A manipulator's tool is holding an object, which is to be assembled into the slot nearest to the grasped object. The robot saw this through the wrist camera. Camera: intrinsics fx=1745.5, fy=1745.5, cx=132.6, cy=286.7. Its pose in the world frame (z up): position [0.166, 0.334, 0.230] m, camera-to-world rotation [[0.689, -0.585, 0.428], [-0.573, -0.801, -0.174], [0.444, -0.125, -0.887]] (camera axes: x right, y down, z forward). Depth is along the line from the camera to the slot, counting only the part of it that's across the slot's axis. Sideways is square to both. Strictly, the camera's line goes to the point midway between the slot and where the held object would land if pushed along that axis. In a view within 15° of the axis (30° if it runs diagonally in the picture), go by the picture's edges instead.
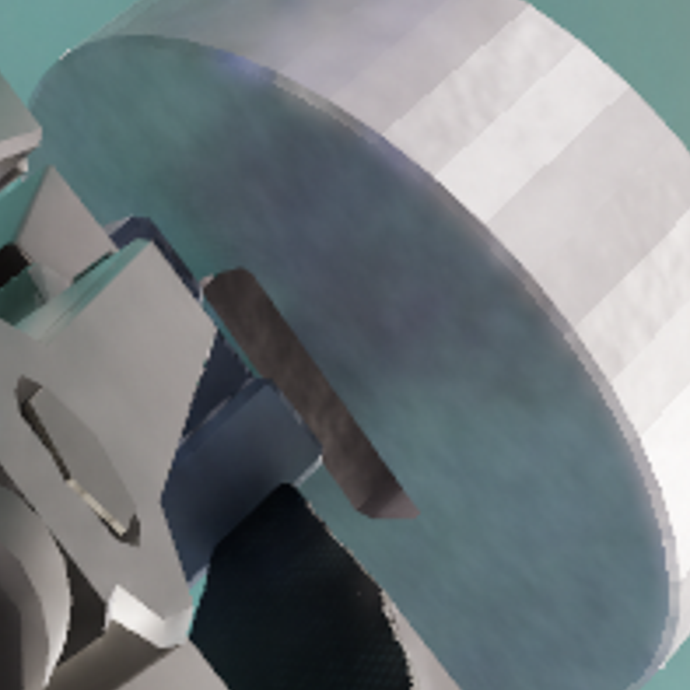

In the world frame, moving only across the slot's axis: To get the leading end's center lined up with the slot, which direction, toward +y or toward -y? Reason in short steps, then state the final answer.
Move toward the bottom of the picture ≈ 10.0 mm, along [0.00, -0.96, 0.28]
Move further from the camera ≈ 3.4 mm, along [0.00, -0.28, -0.96]
y: 10.0 × -0.96 + 3.4 × -0.28 = -10.6 mm
Final answer: -y
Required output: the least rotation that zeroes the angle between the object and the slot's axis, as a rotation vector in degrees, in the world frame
[0, 7, -2]
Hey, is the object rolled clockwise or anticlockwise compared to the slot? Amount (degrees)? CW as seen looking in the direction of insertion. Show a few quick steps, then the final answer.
Across its leading end, its midline runs from (127, 212) to (311, 455)
Matched to the slot, that would run from (128, 212) to (310, 455)
So it's rolled about 1° anticlockwise
Final answer: Anticlockwise, 1 deg
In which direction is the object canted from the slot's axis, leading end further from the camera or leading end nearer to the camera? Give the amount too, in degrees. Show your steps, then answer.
Leading end at (220, 335)
10 mm back along its center line: (145, 403)
If it were straight, that would be at (148, 400)
The difference has a component of 5.2 px further from the camera
At about 4.26 px/mm, that's 5.2 / 4.26 = 1.2 mm
Its back end leans asin(1.2 / 10) = 7° that way, so its leading end points nearer to the camera
Final answer: Nearer, 7 deg
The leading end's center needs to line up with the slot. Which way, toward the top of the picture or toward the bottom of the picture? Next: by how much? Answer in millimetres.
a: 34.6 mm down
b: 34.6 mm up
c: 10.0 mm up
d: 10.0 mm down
d
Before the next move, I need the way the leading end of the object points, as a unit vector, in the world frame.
[0.99, 0.03, 0.12]
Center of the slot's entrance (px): (307, 398)
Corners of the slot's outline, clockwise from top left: (193, 280), (246, 265), (424, 518), (362, 519)
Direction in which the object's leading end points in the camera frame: [0.72, -0.62, 0.31]
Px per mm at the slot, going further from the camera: 4.7
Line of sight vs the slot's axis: 63 deg
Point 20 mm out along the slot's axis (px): (167, 530)
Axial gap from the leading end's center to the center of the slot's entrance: 4.0 mm
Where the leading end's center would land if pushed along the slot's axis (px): (248, 311)
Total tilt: 7 deg
